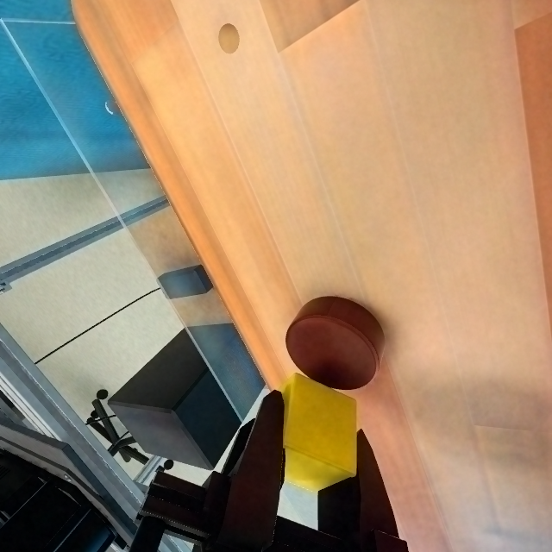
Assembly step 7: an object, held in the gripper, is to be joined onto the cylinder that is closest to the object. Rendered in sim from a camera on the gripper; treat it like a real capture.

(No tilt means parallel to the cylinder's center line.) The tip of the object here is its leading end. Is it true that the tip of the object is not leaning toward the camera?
No

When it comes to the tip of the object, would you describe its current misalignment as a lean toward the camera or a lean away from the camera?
Toward

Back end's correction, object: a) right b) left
b

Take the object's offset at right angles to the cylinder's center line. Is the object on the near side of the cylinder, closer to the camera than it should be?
No

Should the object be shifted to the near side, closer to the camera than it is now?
Yes

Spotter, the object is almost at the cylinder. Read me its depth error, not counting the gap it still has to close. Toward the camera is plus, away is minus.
-17.0 mm
